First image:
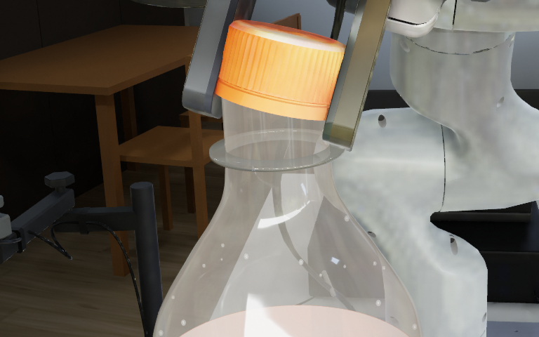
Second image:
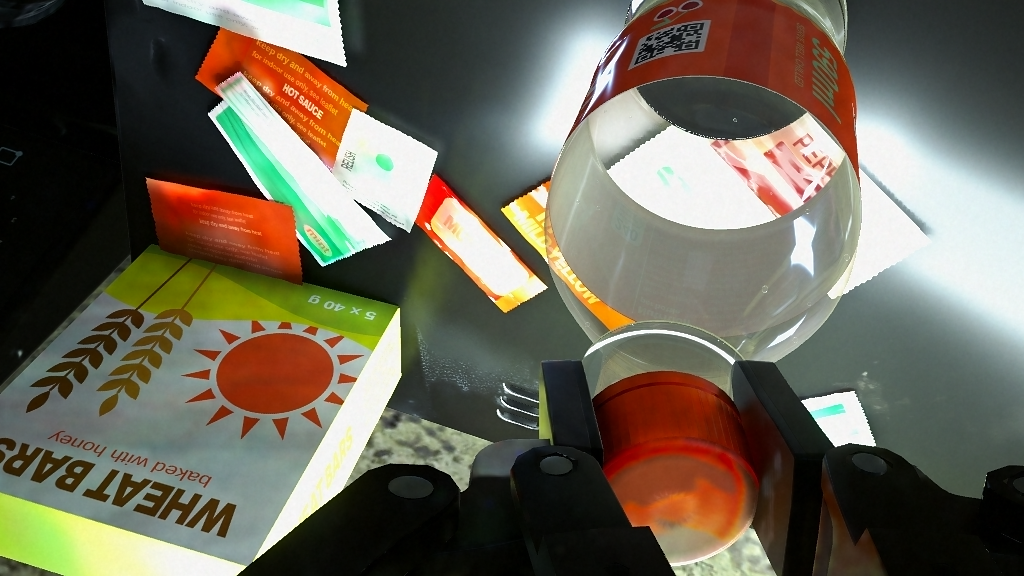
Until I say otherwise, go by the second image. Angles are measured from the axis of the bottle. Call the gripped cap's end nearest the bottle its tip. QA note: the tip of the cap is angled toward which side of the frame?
Left
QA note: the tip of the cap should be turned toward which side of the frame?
Right
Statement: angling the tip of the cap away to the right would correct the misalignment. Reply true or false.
true
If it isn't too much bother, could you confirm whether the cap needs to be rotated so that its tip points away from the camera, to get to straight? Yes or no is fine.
No
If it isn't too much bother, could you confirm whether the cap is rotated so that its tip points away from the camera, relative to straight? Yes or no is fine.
Yes
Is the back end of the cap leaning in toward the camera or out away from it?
toward
